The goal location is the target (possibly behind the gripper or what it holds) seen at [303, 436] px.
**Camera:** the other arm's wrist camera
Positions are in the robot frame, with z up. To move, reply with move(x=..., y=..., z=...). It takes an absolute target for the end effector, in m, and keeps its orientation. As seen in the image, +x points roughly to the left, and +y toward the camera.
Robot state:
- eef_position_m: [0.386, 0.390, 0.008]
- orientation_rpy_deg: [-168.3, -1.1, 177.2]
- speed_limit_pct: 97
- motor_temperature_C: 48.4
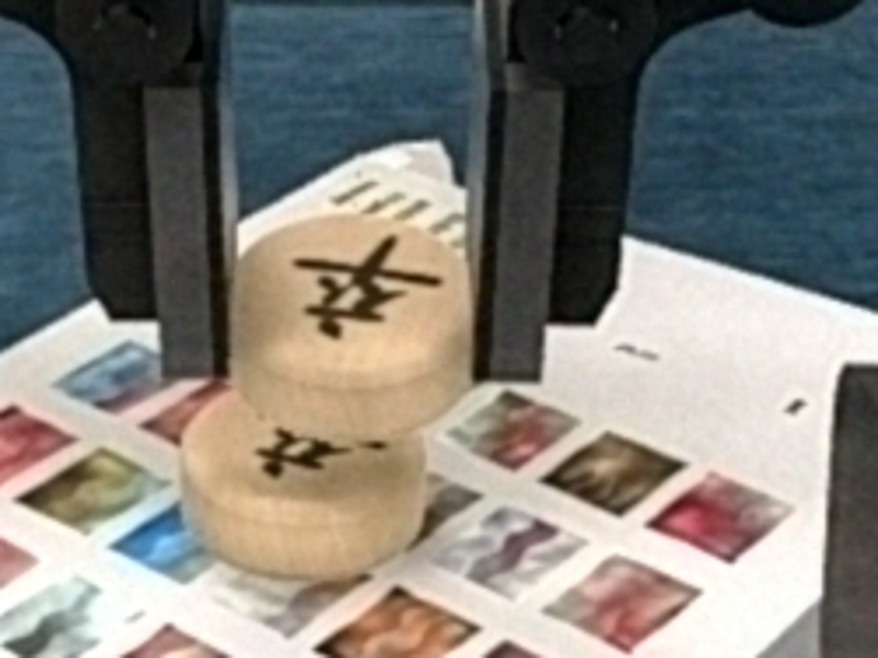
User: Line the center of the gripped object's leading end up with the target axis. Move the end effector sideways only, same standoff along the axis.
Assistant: move(x=0.390, y=0.386, z=0.008)

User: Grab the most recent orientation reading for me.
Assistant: [-168.3, -1.1, 177.2]

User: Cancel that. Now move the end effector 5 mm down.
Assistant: move(x=0.386, y=0.390, z=0.003)
